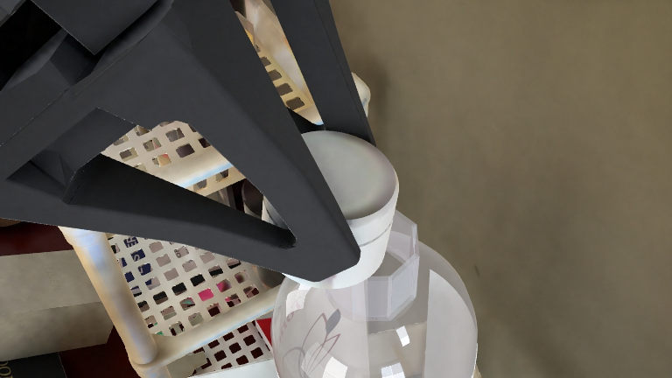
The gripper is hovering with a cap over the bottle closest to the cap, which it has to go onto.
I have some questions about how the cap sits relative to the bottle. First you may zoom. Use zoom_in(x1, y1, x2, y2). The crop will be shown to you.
zoom_in(150, 78, 450, 378)
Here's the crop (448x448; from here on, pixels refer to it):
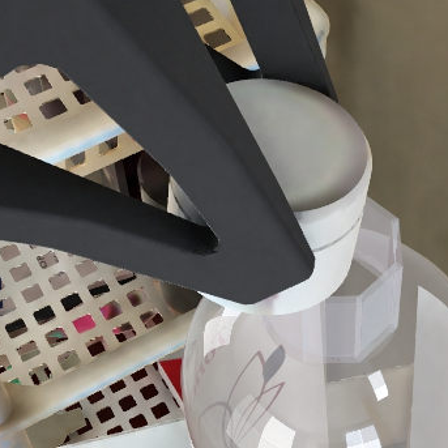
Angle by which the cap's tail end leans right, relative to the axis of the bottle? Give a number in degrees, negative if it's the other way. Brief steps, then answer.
Leading end at (259, 239)
20 mm back along its center line: (276, 157)
If it were straight, that would be at (255, 165)
The difference has a component of 20.5 px right
At about 6.33 px/mm, that's 20.5 / 6.33 = 3.2 mm
Its tail end leans asin(3.2 / 20) = 9° that way, so its leading end points left
=> +9
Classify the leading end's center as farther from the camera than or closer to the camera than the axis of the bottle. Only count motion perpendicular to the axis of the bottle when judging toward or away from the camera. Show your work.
Leading end at (259, 239), bottle at (329, 243)
Gap along the axis ≈ 6.7 mm
Pushed straight on, it lands at (261, 262)
Its miss has a component of 18.1 px closer to the camera
Scale that way ≈ 4.66 px/mm
Offset = 18.1 / 4.66 = 3.9 mm
=> closer
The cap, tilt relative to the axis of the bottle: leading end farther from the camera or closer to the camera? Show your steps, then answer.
Leading end at (259, 239)
20 mm back along its center line: (276, 157)
If it were straight, that would be at (255, 165)
The difference has a component of 9.1 px farther from the camera
At about 4.88 px/mm, that's 9.1 / 4.88 = 1.9 mm
Its tail end leans asin(1.9 / 20) = 5° that way, so its leading end points closer to the camera
=> closer
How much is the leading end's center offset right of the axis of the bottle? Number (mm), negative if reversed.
-12.2
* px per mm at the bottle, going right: 5.7
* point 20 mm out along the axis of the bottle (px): (331, 172)
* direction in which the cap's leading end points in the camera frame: [-0.14, 0.70, 0.70]
